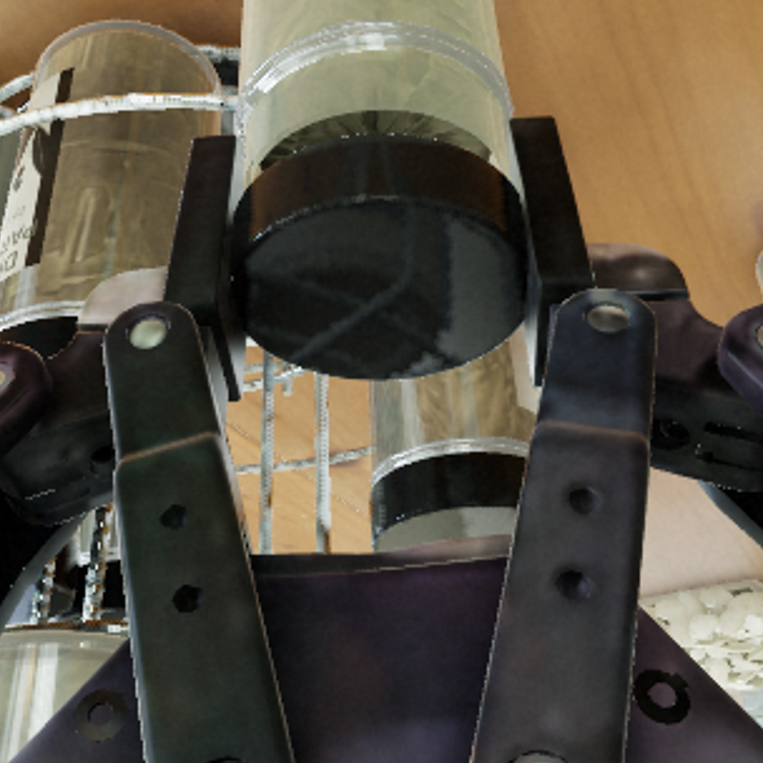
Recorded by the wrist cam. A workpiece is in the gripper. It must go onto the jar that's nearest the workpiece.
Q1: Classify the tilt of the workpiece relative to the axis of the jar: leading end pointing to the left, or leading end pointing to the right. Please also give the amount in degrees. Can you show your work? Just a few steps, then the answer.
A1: Leading end at (379, 236)
10 mm back along its center line: (380, 289)
If it were straight, that would be at (382, 291)
The difference has a component of 1.2 px to the left
At about 6.8 px/mm, that's 1.2 / 6.8 = 0.2 mm
Its back end leans asin(0.2 / 10) = 1° that way, so its leading end points to the right
=> Right, 1°
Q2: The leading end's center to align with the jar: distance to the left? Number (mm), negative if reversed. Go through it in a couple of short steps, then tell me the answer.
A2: Leading end at (379, 236), jar at (376, 195)
Gap along the axis ≈ 3.4 mm
Pushed straight on, it lands at (378, 218)
Its miss has a component of 0.2 px to the right
Scale that way ≈ 6.54 px/mm
Offset = 0.2 / 6.54 = 0.0 mm
=> 0.0
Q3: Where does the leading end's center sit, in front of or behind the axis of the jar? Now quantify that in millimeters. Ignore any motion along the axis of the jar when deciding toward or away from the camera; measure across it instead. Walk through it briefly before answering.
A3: Leading end at (379, 236), jar at (376, 195)
Gap along the axis ≈ 3.4 mm
Pushed straight on, it lands at (378, 218)
Its miss has a component of 23.1 px away from the viewer
Scale that way ≈ 3.96 px/mm
Offset = 23.1 / 3.96 = 5.8 mm
=> Behind, 5.8 mm
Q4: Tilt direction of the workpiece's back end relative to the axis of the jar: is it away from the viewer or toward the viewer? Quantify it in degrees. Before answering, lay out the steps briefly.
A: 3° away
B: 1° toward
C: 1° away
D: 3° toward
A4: If it were straight, the workpiece would be seen about 54° from end-on
It's seen about 51° from end-on
Its back end leans 54 - 51 = 3° toward the viewer, so its leading end points away from the viewer
=> D
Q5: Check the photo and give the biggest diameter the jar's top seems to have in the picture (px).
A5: 269 px
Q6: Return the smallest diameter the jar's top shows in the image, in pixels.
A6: 167 px
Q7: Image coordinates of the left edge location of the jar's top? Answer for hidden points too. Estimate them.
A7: (242, 202)
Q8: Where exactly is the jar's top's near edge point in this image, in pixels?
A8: (372, 103)
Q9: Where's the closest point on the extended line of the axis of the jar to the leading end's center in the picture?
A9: (377, 213)
